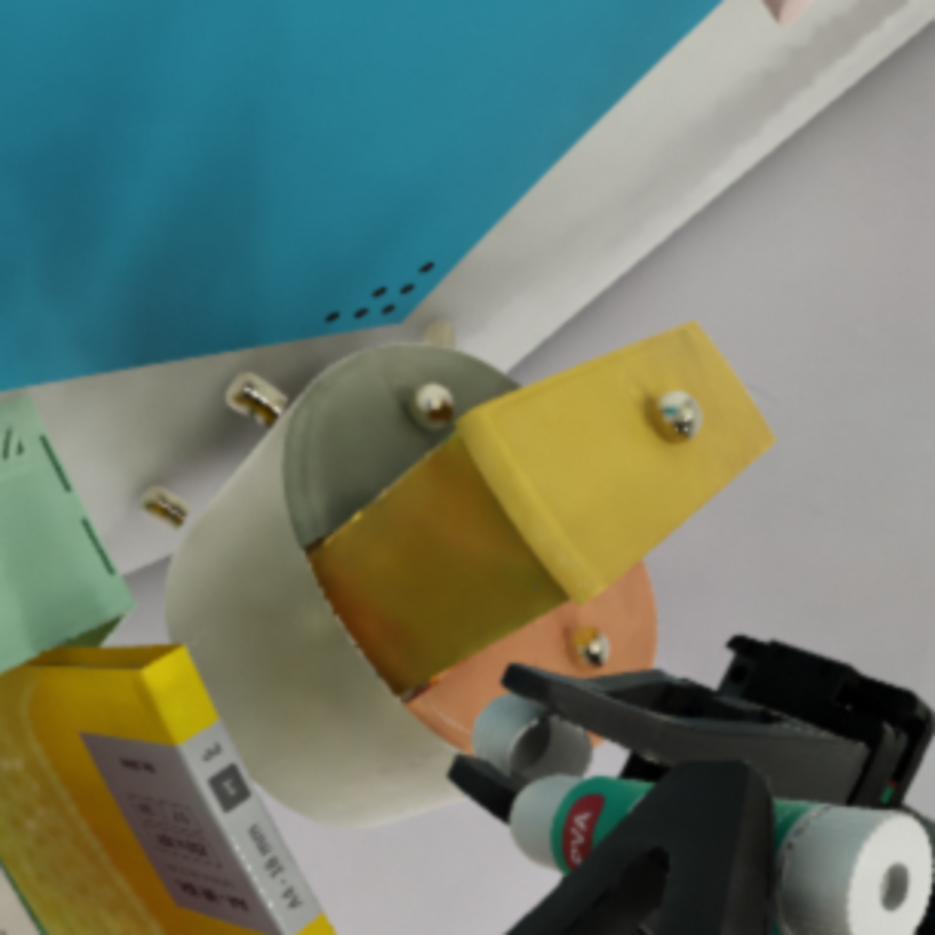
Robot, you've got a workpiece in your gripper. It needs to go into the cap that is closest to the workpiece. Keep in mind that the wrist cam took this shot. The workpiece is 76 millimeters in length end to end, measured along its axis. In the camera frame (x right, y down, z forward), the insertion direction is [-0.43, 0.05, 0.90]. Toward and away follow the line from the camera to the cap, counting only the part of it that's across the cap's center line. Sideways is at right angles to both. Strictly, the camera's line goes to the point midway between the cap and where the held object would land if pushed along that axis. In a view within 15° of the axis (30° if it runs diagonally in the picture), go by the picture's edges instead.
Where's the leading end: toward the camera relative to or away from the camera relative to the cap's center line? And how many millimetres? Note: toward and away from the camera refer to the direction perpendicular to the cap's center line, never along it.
4 mm toward
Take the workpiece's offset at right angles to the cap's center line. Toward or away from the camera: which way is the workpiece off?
Toward the camera
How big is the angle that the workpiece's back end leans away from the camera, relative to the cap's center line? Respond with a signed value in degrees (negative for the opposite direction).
0.8
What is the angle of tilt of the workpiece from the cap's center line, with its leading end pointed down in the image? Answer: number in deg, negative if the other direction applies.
14.8
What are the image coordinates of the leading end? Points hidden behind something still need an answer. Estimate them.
(543, 818)
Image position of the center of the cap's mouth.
(549, 760)
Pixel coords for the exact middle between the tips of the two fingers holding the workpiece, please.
(777, 814)
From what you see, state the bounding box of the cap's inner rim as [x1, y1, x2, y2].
[508, 719, 589, 801]
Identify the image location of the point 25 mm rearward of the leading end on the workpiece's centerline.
(631, 839)
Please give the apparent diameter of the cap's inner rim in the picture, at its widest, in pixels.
87
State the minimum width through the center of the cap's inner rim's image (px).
74
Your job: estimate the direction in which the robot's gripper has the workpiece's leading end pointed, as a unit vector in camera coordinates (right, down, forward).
[-0.58, 0.22, 0.78]
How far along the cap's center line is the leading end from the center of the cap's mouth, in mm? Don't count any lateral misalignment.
19 mm
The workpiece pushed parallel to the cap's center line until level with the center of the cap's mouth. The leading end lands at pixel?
(505, 786)
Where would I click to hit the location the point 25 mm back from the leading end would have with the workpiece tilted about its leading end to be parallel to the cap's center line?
(608, 871)
